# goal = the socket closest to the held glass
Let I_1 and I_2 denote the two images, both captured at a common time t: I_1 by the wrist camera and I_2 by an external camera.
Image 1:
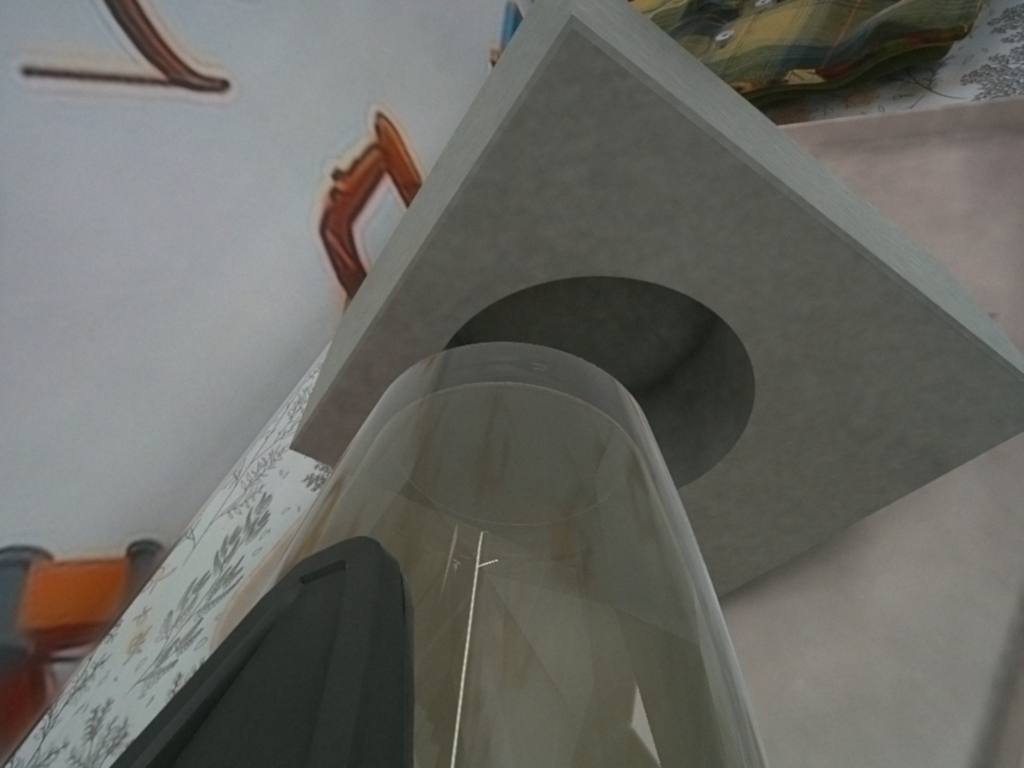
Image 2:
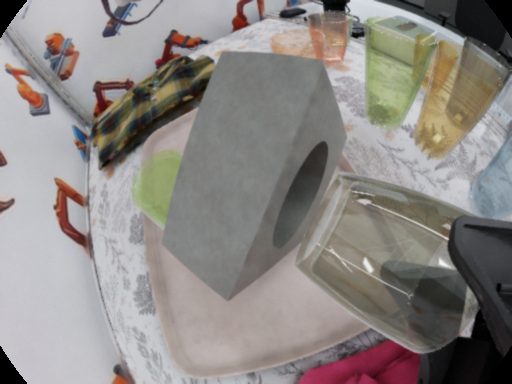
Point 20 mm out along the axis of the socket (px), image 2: [334, 211]
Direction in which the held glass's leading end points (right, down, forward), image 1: [0.06, -0.66, 0.75]
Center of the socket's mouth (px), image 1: [588, 412]
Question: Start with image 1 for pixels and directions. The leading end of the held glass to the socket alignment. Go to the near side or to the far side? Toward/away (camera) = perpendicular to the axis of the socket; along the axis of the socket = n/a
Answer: Far side
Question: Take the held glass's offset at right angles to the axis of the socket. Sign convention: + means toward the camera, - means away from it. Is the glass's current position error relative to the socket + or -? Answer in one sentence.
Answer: The error is +.
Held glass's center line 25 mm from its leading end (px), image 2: [363, 241]
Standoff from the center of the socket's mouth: 16.4 mm
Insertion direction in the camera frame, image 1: [0.04, -0.67, 0.74]
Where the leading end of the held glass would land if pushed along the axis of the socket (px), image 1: [514, 391]
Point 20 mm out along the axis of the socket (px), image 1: [593, 483]
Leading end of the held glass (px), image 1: [510, 448]
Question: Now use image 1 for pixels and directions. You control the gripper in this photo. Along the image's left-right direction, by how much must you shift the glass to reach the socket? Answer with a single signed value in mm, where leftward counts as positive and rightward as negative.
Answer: -16.2 mm
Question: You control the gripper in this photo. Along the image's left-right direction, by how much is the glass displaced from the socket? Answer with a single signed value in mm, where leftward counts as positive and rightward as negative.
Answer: +16.2 mm
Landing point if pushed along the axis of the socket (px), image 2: [292, 206]
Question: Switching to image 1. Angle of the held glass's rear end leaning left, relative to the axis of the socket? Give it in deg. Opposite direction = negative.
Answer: +1
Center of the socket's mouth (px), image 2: [304, 197]
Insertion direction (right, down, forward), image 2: [-0.81, -0.41, 0.43]
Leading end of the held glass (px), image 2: [320, 220]
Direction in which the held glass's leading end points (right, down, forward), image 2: [-0.80, -0.40, 0.45]
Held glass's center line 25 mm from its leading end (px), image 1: [500, 558]
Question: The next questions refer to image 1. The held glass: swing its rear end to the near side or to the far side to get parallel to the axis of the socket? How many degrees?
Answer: 1 degree to the far side
